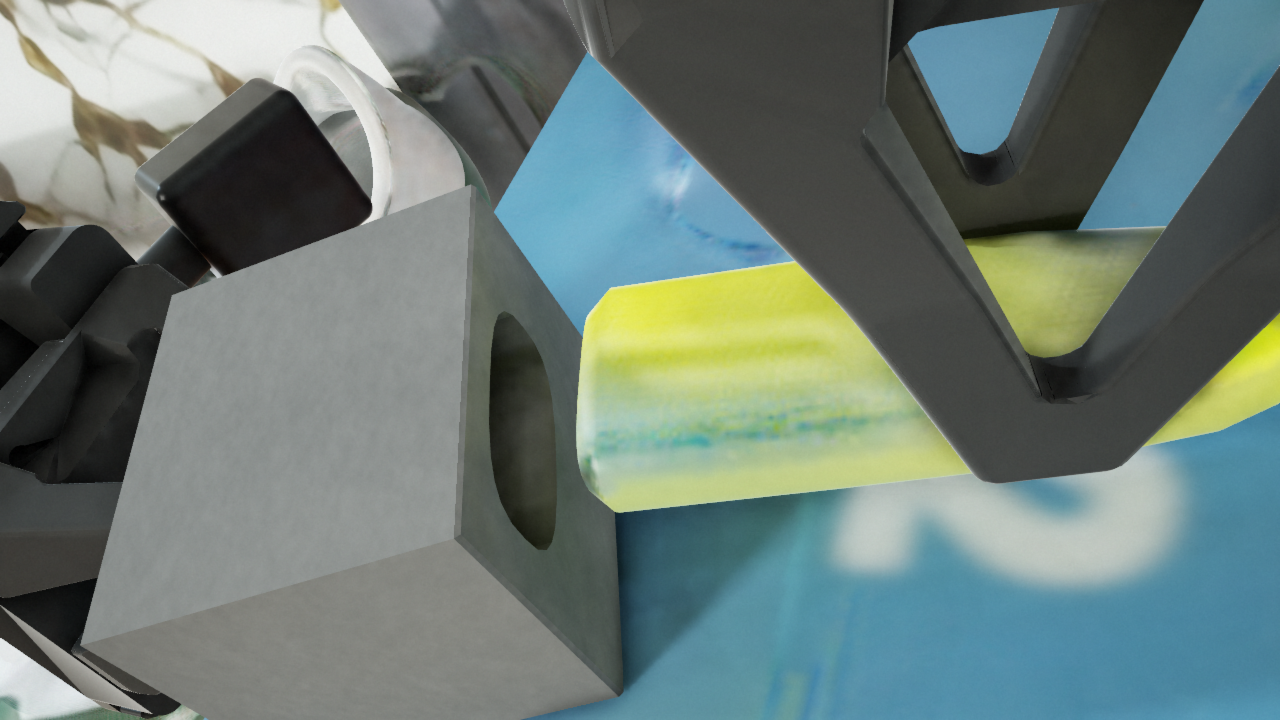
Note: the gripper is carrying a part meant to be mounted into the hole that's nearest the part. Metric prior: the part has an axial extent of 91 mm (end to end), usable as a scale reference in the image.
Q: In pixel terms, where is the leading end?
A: [590, 400]
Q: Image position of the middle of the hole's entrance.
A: [524, 426]
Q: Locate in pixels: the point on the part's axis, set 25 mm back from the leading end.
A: [809, 374]
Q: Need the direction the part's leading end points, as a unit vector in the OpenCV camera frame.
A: [-0.97, 0.12, 0.20]
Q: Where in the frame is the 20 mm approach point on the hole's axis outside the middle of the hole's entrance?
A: [681, 378]
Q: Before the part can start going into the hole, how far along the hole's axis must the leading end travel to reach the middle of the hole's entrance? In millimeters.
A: 9.8 mm
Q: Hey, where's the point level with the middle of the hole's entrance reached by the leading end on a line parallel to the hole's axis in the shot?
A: [513, 424]
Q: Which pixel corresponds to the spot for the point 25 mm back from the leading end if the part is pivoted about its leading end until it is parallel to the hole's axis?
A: [799, 335]
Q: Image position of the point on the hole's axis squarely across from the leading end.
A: [599, 403]
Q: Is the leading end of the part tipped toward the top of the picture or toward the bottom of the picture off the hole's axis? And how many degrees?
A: 10° up
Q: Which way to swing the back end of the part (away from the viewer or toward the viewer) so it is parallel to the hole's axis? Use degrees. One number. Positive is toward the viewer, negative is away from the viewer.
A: 4
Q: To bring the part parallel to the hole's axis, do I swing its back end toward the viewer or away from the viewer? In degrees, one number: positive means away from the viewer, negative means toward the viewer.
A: -4
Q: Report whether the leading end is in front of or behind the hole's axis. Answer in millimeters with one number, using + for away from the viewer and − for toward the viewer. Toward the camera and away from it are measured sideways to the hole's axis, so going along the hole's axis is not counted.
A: -3.3
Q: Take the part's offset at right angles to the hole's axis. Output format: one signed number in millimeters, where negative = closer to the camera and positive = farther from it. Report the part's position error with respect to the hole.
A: -3.3
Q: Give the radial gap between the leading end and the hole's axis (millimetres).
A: 3.3
